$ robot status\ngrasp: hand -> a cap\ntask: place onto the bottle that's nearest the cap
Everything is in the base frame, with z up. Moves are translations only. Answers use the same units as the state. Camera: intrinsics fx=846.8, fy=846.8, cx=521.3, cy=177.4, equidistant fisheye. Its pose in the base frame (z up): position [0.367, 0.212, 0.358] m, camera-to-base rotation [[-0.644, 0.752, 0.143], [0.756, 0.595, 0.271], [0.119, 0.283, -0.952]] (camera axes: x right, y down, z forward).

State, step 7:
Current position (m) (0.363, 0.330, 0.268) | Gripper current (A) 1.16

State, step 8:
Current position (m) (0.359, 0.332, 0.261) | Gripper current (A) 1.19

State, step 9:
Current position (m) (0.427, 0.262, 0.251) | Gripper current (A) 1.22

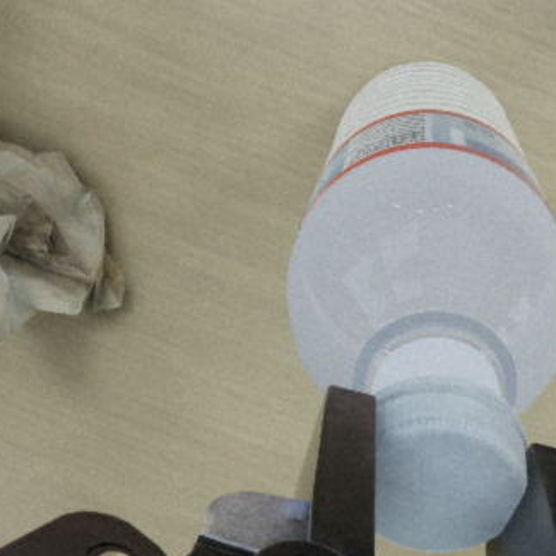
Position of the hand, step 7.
(0.363, 0.330, 0.268)
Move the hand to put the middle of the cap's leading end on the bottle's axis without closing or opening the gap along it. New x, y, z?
(0.427, 0.262, 0.251)
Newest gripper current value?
1.22 A
